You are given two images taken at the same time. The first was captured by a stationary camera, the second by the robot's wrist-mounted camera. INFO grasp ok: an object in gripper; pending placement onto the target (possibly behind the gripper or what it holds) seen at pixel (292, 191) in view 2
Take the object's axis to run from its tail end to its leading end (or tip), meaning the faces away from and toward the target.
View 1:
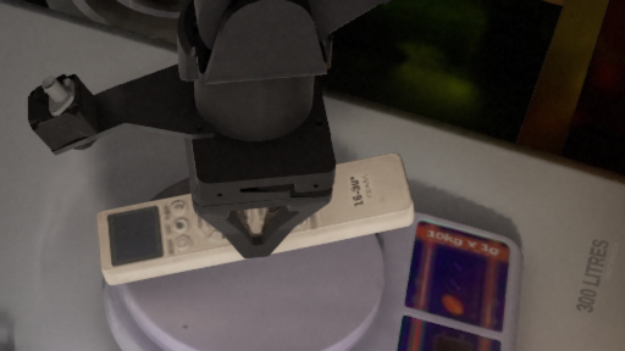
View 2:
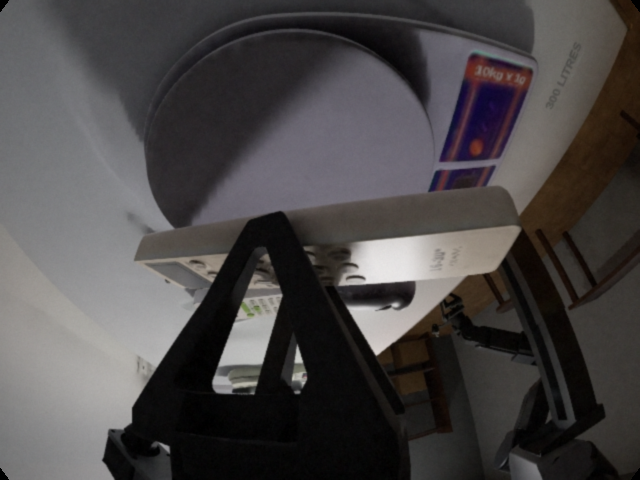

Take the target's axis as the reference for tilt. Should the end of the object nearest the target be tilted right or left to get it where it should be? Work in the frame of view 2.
left
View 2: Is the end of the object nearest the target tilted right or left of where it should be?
right
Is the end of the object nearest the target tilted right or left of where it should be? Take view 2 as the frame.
right
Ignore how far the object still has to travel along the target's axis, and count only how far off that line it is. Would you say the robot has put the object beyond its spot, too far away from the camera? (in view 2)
Yes
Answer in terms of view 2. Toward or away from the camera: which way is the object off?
Away from the camera
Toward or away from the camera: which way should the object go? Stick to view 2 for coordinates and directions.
Toward the camera
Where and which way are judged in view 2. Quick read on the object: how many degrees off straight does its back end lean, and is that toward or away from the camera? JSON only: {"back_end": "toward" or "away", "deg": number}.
{"back_end": "away", "deg": 10.4}
